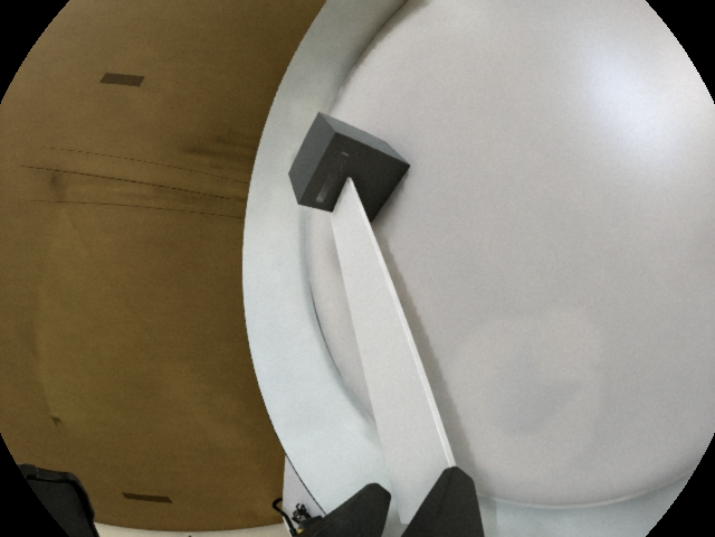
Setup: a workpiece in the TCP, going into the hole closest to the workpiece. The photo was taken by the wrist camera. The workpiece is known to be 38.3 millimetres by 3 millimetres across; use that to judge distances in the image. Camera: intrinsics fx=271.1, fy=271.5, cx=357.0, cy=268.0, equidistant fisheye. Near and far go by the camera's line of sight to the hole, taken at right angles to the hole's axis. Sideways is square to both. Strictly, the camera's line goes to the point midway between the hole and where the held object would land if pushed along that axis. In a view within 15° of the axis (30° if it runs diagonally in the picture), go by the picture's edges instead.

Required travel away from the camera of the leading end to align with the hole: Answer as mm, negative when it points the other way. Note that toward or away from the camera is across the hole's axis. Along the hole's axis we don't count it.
-19.6

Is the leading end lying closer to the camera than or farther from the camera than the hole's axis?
Farther

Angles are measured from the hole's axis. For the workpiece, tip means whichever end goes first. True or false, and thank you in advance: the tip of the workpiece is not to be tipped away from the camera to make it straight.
True

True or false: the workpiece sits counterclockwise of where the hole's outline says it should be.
True.

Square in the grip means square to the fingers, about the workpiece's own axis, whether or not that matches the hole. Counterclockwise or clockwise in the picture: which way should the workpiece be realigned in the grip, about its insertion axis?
clockwise
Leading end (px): (340, 197)
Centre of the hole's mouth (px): (331, 178)
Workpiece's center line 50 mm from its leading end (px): (351, 236)
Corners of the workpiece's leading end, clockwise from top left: (347, 176), (351, 178), (333, 217), (330, 216)
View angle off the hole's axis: 34 degrees
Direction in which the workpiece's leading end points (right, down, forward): [-0.19, -0.69, 0.70]
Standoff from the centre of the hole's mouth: 1.2 mm
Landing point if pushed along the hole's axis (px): (339, 197)
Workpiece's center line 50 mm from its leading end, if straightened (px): (362, 240)
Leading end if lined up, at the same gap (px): (331, 179)
